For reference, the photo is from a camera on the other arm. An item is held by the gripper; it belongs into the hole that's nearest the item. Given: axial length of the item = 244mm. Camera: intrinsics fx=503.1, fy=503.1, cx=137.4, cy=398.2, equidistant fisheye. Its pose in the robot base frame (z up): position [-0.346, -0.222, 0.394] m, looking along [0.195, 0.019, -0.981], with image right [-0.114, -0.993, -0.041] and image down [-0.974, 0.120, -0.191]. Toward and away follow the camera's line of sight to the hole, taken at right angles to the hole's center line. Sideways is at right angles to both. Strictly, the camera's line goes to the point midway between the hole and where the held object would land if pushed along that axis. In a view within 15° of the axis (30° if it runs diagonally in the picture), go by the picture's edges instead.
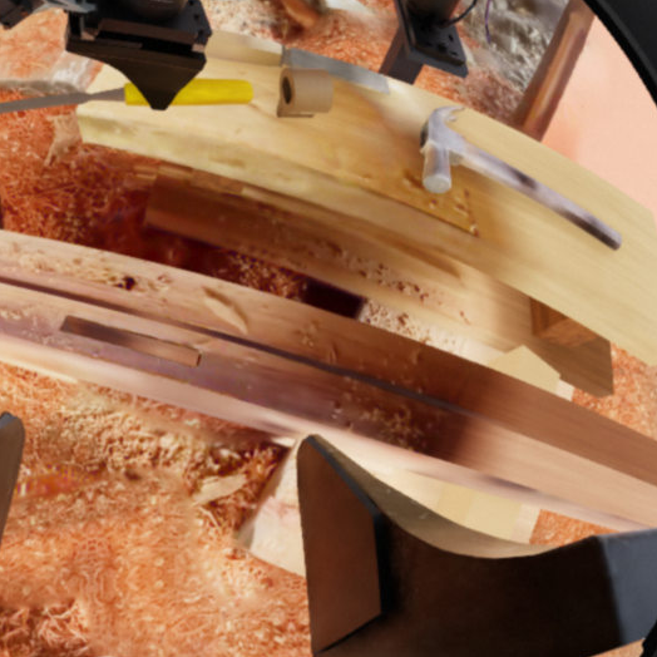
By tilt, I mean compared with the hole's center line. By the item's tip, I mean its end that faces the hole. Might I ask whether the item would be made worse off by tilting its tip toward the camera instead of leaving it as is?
No
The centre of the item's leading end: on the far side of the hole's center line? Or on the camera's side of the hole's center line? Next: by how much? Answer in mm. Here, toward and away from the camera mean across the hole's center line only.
Hard to tell from this view: probably between 8.0 mm to the camera's side and 7.0 mm to the far side. I'd look again from closer, or from another side.
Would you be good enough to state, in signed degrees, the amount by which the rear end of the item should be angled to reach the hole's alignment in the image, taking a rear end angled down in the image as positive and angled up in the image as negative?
+3°
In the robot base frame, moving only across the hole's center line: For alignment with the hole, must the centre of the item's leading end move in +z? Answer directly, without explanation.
yes
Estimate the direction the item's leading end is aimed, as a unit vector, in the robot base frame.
[0.00, -1.00, -0.08]
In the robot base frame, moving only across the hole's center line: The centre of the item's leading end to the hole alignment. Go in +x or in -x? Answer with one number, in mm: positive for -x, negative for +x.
-0.1
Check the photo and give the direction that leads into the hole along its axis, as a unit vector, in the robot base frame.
[0.00, -1.00, 0.00]
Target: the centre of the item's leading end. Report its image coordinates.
(251,92)
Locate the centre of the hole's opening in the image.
(286,90)
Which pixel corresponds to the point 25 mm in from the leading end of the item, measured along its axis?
(224,91)
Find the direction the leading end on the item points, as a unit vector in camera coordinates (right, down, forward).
[0.99, -0.11, 0.06]
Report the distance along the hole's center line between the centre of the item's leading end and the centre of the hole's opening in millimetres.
32.5 mm
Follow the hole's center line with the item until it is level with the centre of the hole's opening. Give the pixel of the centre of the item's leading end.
(286,92)
